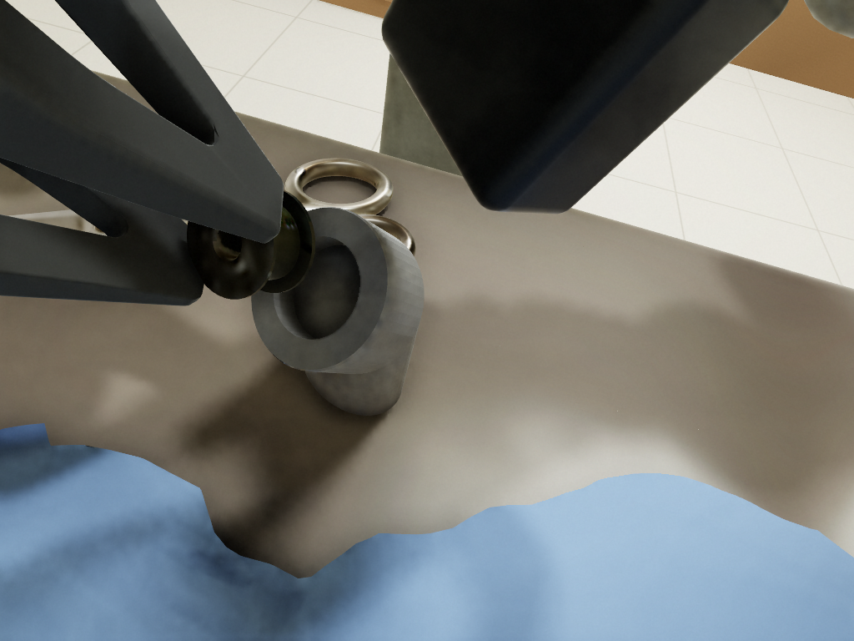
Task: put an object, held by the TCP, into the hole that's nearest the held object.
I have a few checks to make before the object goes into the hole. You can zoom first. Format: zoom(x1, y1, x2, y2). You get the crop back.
zoom(170, 100, 430, 360)
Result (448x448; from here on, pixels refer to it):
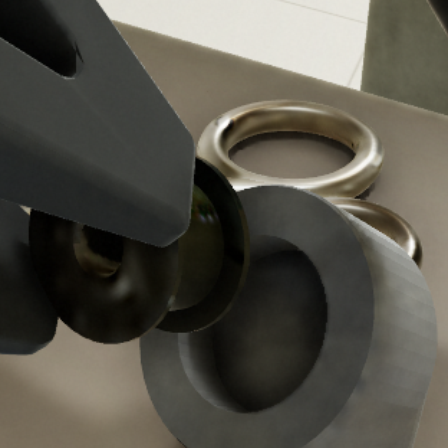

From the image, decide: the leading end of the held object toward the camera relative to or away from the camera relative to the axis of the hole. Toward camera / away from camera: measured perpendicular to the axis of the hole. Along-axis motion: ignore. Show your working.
Leading end at (177, 242), hole at (249, 323)
Gap along the axis ≈ 11.1 mm
Pushed straight in, it lands at (236, 266)
Its miss has a component of 30.3 px away from the camera
Scale that way ≈ 6.42 px/mm
Offset = 30.3 / 6.42 = 4.7 mm
Final answer: Away

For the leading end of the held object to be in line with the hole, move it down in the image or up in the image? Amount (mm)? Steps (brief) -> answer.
Leading end at (177, 242), hole at (249, 323)
Gap along the axis ≈ 11.1 mm
Pushed straight in, it lands at (236, 266)
Its miss has a component of 48.6 px up in the image
Scale that way ≈ 8.04 px/mm
Offset = 48.6 / 8.04 = 6.0 mm
Final answer: Down, 6.0 mm

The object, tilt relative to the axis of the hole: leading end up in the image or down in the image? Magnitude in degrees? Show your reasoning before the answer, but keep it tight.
Leading end at (177, 242)
10 mm back along its center line: (110, 244)
If it were straight, that would be at (111, 216)
The difference has a component of 26.6 px down in the image
At about 9.67 px/mm, that's 26.6 / 9.67 = 2.8 mm
Its rear end leans asin(2.8 / 10) = 16° that way, so its leading end points up in the image
Final answer: Up, 16 deg
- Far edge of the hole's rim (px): (183, 298)
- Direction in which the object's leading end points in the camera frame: [0.41, -0.16, 0.90]
